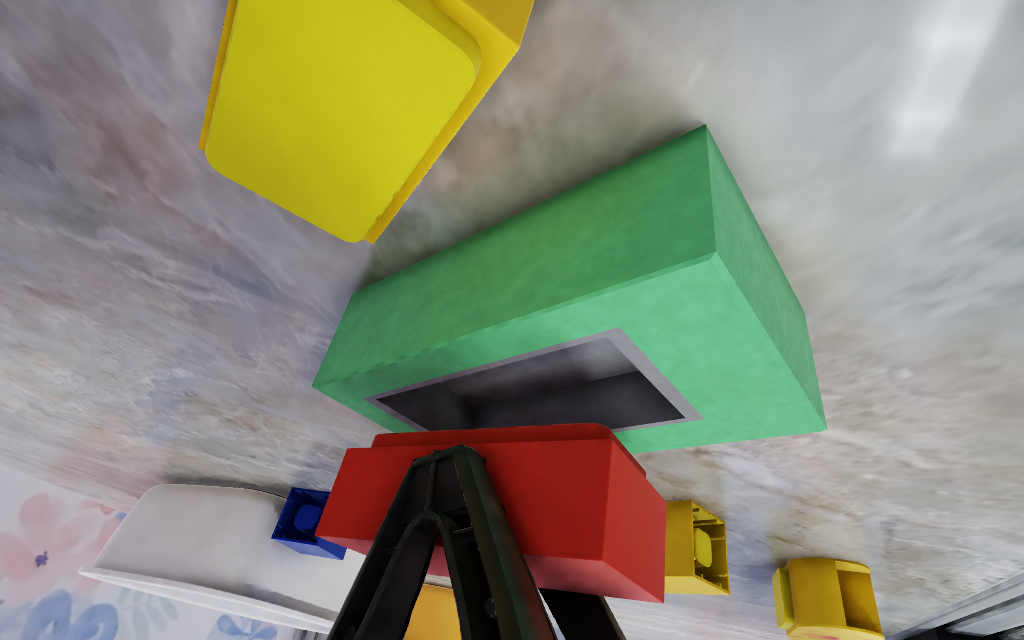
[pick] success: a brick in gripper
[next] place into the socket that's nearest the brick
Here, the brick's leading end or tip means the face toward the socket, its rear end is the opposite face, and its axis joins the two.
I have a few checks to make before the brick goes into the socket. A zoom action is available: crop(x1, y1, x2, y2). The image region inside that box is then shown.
crop(190, 60, 770, 640)
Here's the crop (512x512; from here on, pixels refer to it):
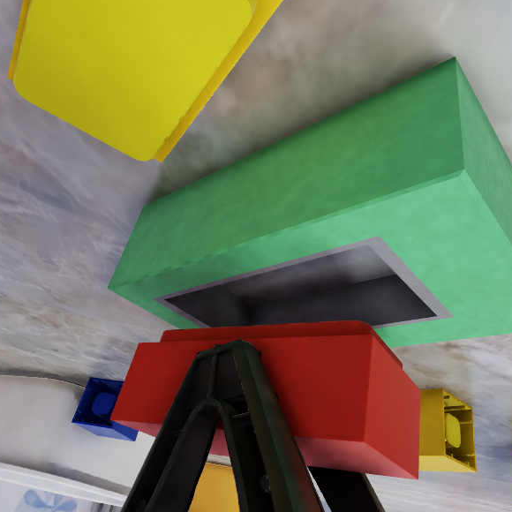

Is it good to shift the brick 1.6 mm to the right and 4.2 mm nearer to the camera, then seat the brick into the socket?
Not yet. Turn the brick 9° anticlockwise, as seen from its rear end. Then make that move, and slide it straight in.

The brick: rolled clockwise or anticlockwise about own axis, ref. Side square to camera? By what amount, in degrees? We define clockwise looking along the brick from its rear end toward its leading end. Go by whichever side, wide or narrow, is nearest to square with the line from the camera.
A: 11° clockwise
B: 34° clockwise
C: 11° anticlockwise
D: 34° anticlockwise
D
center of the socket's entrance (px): [289, 307]
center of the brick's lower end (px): [276, 347]
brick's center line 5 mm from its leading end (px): [272, 366]
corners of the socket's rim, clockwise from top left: [163, 299], [367, 244], [437, 316], [241, 345]
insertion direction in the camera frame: [0.17, -0.80, 0.57]
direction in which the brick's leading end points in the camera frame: [0.18, -0.81, 0.56]
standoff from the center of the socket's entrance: 9.7 mm
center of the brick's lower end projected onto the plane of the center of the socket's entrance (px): [282, 312]
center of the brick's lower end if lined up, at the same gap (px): [283, 342]
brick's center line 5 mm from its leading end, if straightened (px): [272, 366]
